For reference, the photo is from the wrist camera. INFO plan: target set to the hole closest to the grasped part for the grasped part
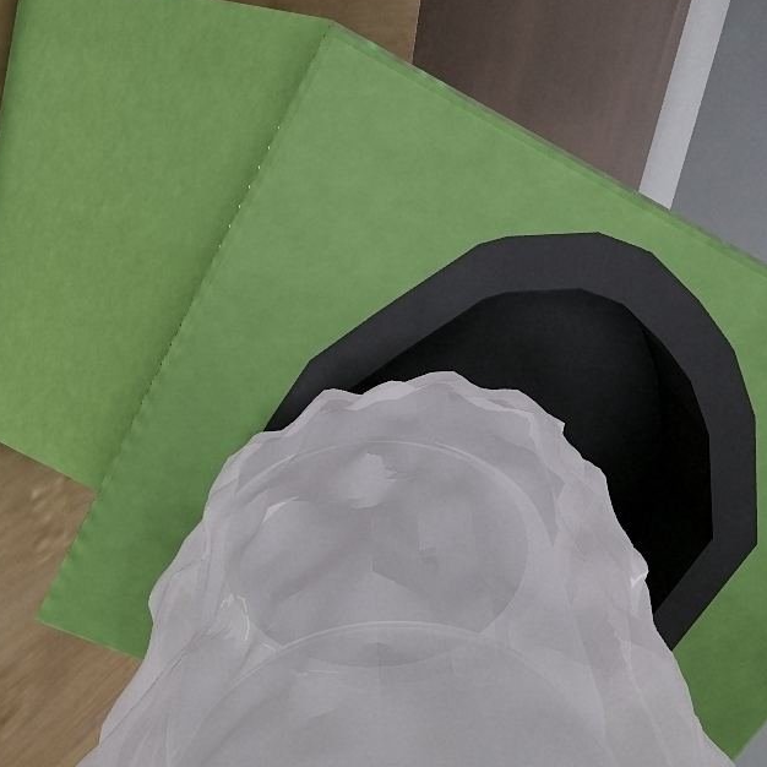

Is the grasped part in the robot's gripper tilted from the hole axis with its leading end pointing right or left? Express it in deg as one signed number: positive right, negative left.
1.6
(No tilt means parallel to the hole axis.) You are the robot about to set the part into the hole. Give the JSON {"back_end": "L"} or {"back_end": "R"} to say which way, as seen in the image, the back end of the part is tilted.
{"back_end": "L"}
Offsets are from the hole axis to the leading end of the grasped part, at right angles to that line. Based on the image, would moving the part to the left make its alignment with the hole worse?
Yes
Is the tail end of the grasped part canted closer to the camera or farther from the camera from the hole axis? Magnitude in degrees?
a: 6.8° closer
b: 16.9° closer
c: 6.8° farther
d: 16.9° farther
c
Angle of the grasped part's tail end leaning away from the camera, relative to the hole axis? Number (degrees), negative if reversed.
6.8
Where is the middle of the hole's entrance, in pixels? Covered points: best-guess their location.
(508, 511)
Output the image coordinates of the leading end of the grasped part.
(396, 551)
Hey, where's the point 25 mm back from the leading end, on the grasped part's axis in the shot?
(412, 731)
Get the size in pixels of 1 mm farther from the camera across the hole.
6.5
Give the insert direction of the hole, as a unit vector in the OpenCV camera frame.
[-0.04, -0.33, 0.94]
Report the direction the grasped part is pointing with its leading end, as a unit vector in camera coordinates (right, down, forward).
[-0.04, -0.44, 0.90]
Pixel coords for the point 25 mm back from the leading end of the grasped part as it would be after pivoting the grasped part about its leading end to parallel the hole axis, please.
(413, 709)
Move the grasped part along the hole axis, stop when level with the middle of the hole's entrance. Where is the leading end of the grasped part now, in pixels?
(394, 529)
